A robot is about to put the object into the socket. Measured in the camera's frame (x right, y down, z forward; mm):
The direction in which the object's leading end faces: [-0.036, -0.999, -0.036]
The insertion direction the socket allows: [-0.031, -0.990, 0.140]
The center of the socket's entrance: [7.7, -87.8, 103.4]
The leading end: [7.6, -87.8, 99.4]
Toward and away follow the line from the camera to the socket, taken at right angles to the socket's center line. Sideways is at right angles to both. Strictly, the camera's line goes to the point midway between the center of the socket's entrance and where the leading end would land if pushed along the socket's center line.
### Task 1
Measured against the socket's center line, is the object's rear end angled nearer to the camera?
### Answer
No
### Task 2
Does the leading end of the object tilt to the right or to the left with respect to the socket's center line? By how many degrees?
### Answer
Right, 1°
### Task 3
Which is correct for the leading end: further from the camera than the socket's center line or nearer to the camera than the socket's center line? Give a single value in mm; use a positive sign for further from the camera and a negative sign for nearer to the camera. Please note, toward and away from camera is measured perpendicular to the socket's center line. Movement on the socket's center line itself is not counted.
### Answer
-4
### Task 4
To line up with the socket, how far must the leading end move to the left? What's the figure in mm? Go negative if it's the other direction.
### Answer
0
